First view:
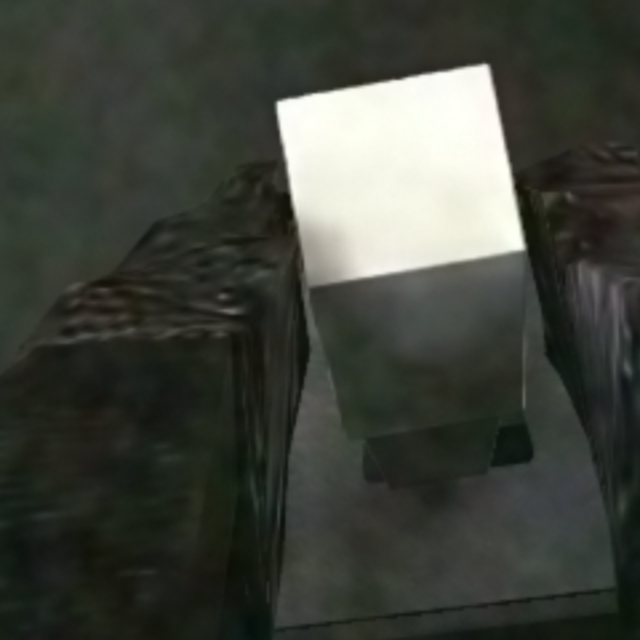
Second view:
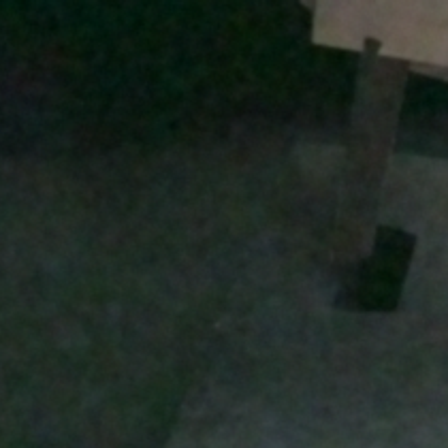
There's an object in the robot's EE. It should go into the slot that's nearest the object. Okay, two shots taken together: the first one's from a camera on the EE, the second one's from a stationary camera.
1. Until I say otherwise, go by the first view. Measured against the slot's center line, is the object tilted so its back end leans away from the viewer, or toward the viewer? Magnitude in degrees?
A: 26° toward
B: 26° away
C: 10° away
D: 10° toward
D
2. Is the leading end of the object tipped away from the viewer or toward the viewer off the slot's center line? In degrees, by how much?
away, 10°
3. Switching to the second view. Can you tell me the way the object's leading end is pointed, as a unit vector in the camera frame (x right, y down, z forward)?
[-0.05, 0.36, 0.93]
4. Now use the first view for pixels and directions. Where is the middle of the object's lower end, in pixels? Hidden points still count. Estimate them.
(435, 459)
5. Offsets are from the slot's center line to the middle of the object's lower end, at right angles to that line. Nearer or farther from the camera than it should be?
nearer
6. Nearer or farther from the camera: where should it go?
farther
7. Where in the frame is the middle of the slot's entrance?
(443, 434)
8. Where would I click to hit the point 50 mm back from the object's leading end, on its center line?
(410, 264)
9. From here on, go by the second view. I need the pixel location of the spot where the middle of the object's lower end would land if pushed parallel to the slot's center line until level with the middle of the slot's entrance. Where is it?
(353, 265)
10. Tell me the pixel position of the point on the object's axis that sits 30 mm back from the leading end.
(392, 16)
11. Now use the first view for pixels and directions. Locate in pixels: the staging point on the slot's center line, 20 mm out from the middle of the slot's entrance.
(374, 411)
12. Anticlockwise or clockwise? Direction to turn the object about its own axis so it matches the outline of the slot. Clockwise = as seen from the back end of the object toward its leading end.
clockwise
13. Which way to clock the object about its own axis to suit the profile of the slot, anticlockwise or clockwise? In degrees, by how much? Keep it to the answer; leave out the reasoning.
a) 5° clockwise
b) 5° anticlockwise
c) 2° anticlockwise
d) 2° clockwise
a
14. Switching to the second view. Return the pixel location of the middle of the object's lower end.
(354, 234)
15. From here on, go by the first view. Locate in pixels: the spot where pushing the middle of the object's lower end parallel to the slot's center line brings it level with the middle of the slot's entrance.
(448, 463)
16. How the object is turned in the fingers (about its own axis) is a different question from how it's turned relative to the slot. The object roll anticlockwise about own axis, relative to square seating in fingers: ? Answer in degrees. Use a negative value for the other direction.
6
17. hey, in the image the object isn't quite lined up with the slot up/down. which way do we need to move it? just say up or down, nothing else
up
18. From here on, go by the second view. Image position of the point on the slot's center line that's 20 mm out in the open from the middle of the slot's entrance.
(384, 103)
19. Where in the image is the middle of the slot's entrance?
(376, 267)
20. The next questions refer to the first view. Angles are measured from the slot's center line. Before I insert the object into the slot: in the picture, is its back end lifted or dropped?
Lifted
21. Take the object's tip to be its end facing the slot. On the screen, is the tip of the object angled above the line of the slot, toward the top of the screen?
No
